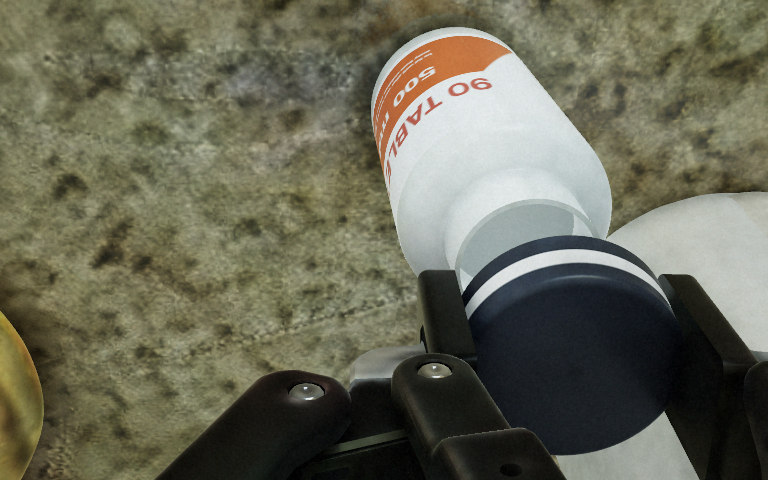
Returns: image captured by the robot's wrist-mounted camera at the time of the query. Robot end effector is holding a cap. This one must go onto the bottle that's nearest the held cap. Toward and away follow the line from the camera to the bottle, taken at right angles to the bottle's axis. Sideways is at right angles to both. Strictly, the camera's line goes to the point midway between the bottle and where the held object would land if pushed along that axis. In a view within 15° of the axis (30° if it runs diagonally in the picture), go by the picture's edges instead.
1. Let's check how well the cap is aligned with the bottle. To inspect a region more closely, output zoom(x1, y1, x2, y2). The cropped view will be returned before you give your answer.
zoom(350, 70, 740, 460)
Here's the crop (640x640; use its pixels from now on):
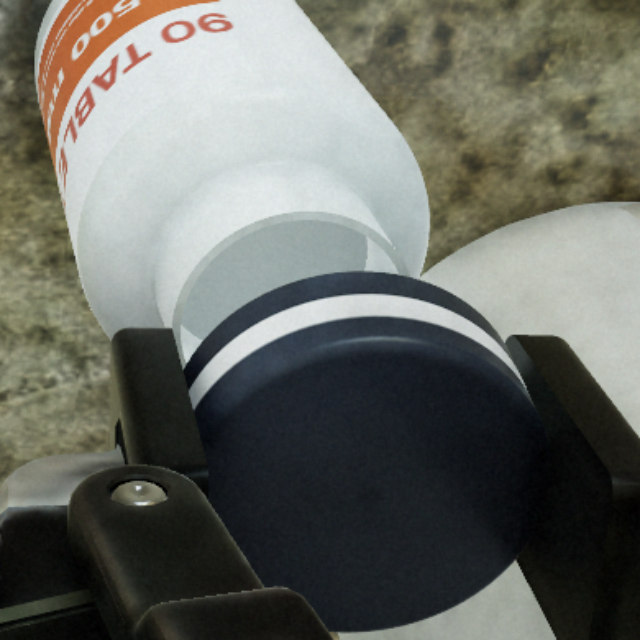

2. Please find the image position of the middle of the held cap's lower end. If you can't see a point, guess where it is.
[342, 419]

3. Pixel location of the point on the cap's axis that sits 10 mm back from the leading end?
[357, 473]

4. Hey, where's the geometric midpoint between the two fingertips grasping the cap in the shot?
[332, 407]

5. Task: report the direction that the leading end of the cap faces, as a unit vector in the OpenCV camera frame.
[0.00, -0.50, 0.87]

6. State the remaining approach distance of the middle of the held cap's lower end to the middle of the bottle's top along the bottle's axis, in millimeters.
22.9 mm

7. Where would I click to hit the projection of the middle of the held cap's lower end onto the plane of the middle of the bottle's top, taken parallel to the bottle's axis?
[294, 322]

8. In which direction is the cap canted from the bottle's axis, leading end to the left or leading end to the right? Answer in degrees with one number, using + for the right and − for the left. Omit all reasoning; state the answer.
6

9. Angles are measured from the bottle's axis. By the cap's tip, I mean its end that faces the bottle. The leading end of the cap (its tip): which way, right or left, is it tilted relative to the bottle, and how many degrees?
Right, 6°

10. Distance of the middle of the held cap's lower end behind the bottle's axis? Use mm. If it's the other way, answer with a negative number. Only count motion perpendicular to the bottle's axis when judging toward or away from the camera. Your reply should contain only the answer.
0.0
